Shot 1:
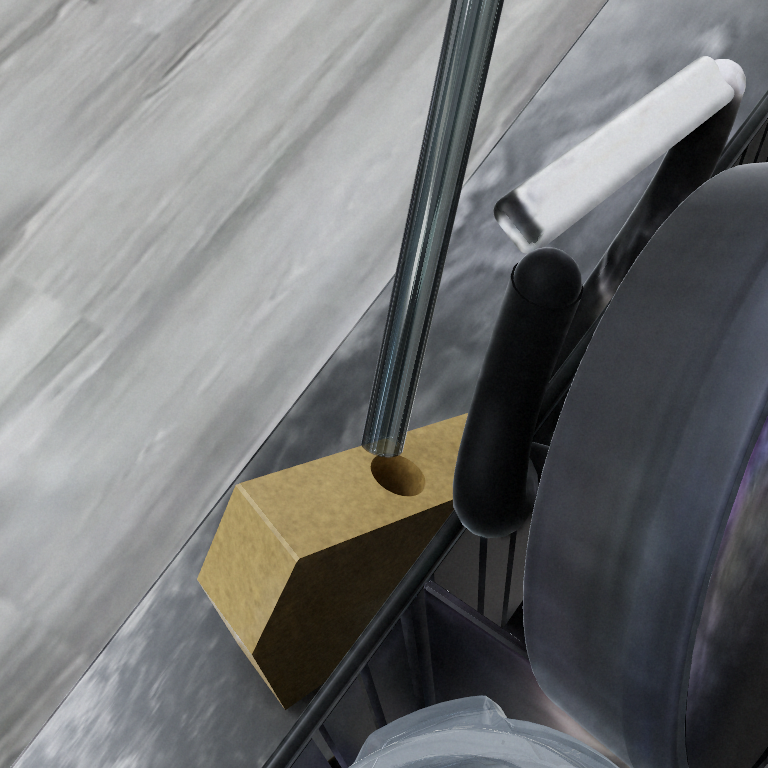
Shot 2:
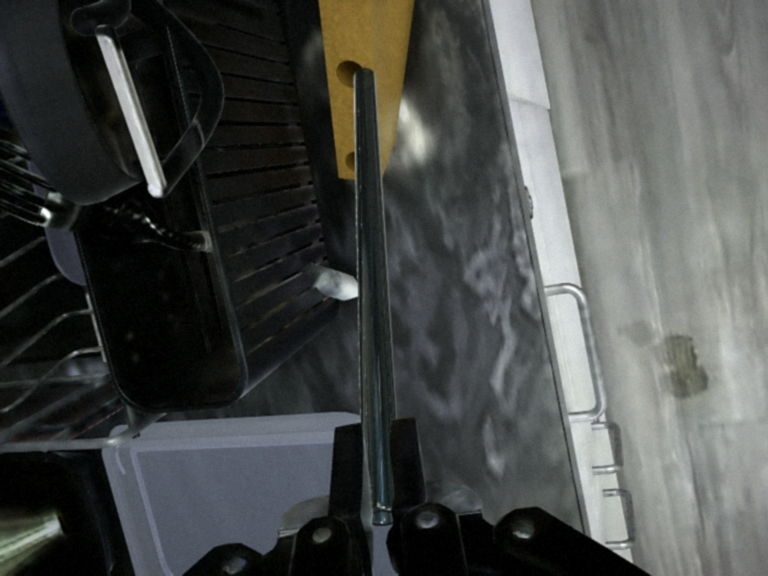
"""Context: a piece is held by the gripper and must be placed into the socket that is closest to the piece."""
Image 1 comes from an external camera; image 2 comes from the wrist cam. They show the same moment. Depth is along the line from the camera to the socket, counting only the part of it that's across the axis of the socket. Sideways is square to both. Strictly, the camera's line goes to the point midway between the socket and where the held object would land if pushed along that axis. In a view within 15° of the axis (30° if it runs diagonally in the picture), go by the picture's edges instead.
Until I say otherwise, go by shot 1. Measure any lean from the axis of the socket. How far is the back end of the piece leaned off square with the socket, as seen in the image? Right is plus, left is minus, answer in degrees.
-13°
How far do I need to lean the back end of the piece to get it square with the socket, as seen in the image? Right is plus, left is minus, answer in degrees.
13°
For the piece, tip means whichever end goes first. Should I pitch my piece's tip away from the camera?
Yes.
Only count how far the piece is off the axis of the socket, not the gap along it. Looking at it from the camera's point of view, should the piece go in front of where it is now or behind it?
front
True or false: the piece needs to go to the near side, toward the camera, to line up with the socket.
True
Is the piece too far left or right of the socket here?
left
